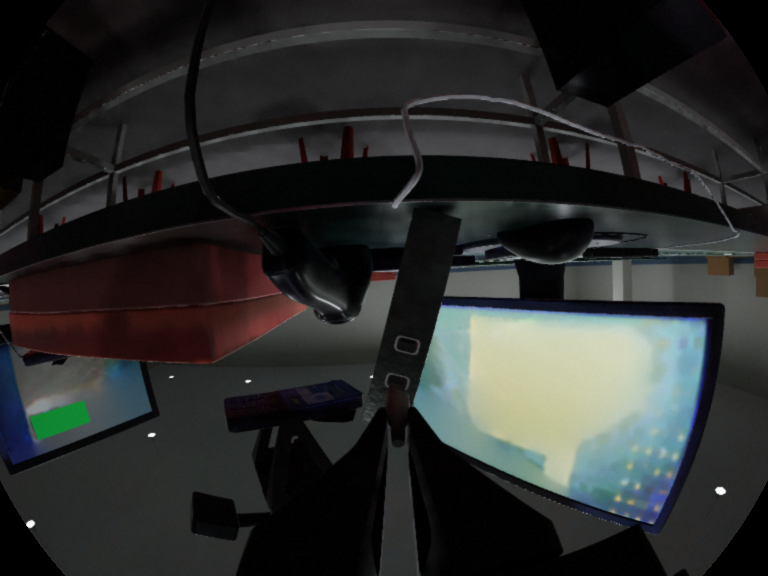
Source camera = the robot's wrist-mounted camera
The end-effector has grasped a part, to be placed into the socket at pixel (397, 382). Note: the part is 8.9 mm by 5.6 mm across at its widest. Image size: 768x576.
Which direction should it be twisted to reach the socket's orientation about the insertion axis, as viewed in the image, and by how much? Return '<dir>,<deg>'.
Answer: counterclockwise,10
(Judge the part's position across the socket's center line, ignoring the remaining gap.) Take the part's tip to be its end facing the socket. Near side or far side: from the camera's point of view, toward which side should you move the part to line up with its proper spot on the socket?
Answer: Far side
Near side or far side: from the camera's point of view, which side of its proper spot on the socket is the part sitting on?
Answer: Near side
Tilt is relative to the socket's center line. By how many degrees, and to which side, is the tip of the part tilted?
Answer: 8° to the left
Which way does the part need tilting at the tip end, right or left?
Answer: Right
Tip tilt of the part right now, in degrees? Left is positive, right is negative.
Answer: +8°
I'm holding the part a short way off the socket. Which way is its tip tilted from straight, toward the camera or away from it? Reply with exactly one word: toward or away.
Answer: toward
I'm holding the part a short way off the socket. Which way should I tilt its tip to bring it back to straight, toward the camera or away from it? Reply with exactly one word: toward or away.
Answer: away
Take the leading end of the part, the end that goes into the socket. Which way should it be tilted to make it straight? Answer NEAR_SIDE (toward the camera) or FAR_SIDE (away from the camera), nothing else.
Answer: FAR_SIDE
